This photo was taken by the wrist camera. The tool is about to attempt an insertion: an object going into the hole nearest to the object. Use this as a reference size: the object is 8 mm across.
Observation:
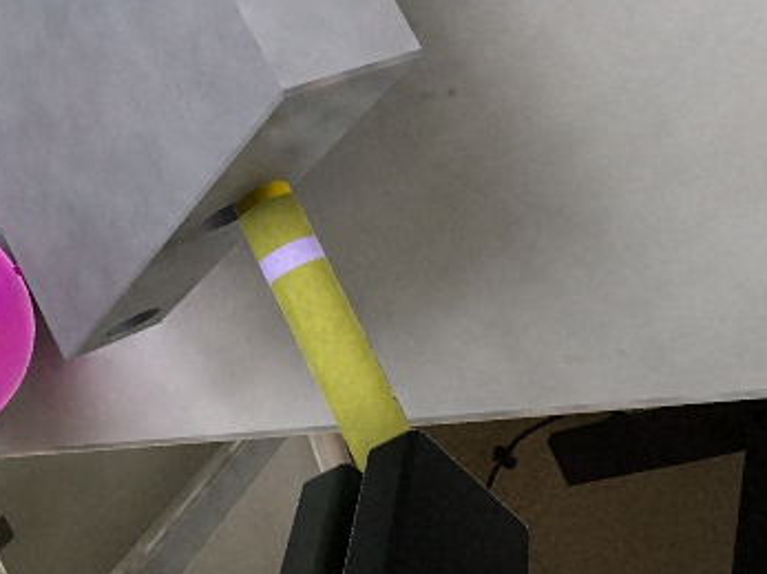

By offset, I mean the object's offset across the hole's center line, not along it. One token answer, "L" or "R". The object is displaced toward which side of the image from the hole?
R

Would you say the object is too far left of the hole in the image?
No

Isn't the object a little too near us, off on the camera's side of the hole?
Yes

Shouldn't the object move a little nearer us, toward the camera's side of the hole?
No

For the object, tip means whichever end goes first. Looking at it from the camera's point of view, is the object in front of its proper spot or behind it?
front

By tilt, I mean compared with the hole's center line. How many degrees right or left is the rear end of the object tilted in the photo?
2° left.
